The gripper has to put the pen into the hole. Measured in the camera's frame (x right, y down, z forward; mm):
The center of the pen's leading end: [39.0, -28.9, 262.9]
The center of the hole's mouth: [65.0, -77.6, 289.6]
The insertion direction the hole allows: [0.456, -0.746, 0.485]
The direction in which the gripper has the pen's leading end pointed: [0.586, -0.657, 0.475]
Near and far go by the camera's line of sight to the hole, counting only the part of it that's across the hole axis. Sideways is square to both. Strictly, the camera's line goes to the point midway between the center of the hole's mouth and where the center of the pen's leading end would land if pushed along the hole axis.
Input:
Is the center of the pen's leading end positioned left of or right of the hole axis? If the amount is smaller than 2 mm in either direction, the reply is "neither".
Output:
right
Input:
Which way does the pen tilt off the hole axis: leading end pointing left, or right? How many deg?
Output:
9 degrees right
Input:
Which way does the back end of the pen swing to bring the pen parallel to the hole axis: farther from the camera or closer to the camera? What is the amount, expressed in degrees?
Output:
0 degrees
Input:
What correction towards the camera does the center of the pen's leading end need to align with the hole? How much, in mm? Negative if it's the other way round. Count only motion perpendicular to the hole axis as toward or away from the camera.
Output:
+4
